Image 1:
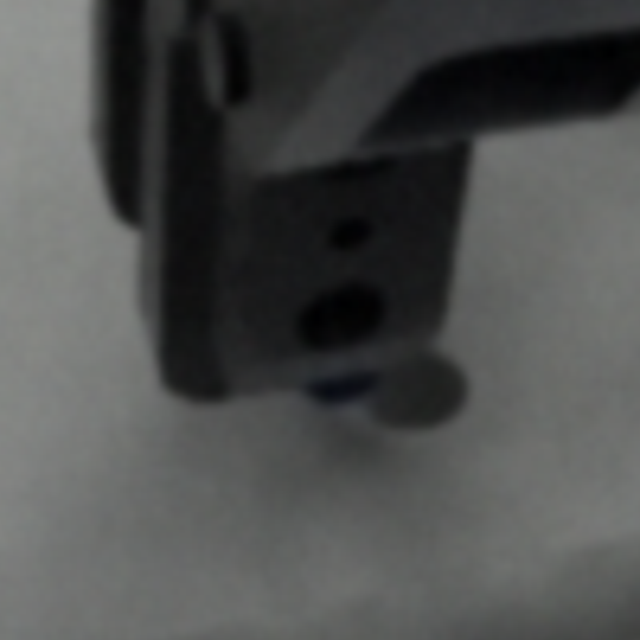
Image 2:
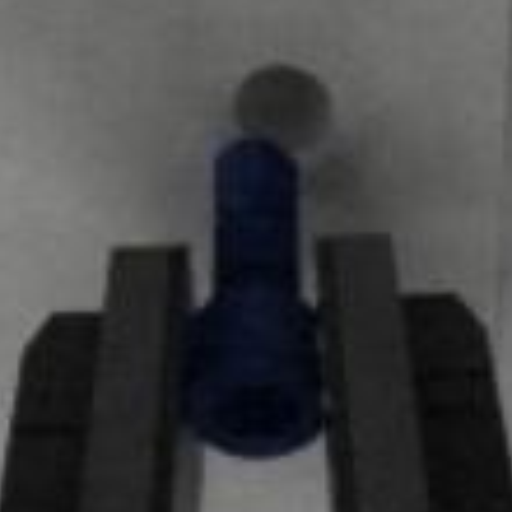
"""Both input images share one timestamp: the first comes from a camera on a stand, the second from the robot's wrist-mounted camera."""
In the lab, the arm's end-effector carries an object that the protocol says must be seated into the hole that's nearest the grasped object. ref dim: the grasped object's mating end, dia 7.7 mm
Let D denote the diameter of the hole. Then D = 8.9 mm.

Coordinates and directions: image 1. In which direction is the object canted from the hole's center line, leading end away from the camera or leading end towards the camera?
Away
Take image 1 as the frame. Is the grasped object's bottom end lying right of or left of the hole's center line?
Left
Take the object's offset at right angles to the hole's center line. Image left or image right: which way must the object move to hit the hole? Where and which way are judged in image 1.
Image right
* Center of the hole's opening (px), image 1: (413, 388)
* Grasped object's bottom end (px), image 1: (342, 369)
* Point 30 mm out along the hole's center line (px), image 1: (412, 85)
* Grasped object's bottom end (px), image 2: (255, 166)
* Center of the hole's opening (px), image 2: (283, 110)
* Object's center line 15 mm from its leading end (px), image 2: (256, 298)
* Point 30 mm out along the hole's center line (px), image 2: (246, 333)
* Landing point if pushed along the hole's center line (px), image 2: (257, 158)
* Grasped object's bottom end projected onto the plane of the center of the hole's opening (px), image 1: (343, 381)
